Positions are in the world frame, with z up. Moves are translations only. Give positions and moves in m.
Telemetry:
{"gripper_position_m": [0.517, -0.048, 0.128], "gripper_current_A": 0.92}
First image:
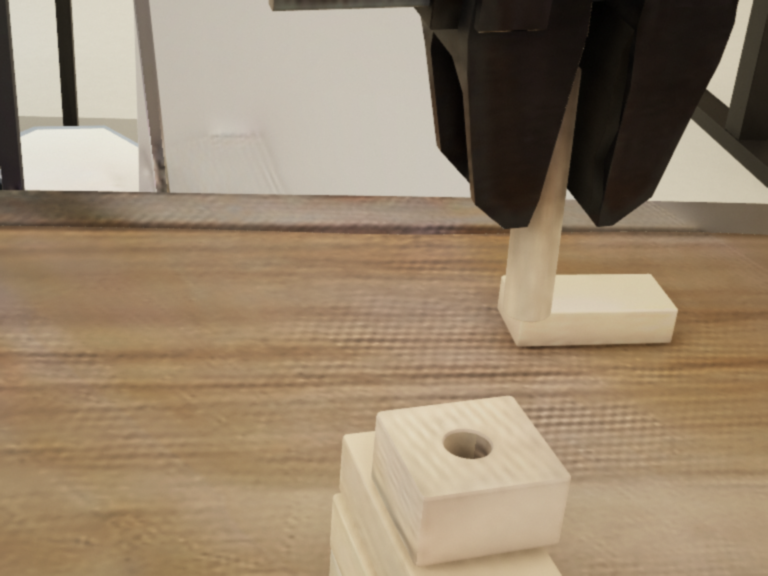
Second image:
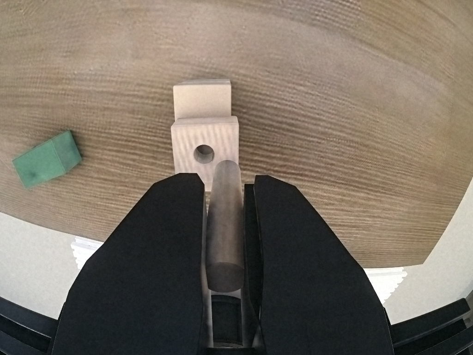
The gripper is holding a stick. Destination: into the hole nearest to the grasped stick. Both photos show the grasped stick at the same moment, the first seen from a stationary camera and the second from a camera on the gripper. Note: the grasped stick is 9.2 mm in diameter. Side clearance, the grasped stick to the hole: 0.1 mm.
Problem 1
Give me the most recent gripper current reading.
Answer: 0.92 A
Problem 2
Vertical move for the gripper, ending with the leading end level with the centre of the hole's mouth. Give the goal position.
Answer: [0.517, -0.048, 0.102]
